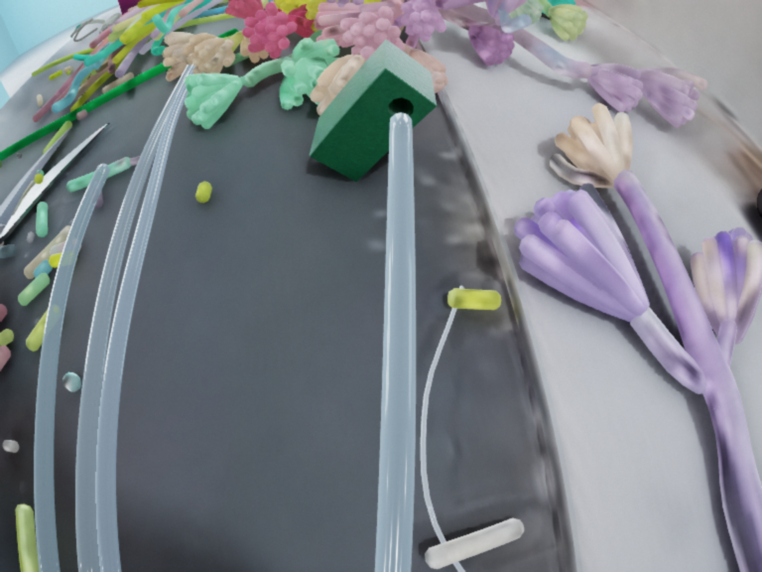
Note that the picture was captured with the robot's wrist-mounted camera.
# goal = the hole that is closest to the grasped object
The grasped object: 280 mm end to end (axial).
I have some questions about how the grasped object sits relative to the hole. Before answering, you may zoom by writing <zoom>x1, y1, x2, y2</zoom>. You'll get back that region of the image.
<zoom>330, 90, 450, 210</zoom>
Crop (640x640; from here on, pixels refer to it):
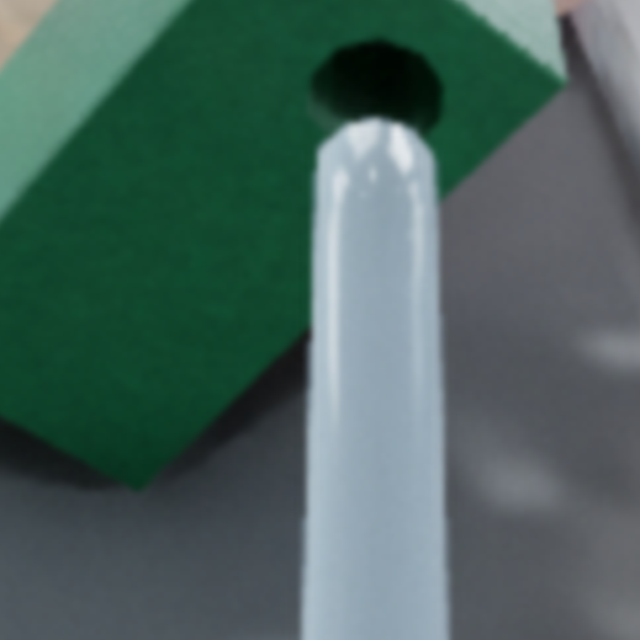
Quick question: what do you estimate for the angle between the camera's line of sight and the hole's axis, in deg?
31.1
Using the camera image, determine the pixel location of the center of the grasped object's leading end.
[375, 143]
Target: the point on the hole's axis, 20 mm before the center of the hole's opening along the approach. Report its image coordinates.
[383, 295]
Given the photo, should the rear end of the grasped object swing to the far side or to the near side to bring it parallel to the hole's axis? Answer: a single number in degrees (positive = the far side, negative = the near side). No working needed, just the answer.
-5.9
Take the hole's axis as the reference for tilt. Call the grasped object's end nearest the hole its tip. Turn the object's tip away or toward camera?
away
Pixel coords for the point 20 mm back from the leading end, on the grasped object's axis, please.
[375, 383]
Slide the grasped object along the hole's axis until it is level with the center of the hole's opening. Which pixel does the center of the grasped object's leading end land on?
[373, 110]
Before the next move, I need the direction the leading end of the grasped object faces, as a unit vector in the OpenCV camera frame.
[0.03, -0.89, 0.45]
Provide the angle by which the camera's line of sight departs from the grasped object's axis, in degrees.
38.2
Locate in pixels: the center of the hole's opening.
[376, 98]
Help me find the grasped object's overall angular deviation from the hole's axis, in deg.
5.9
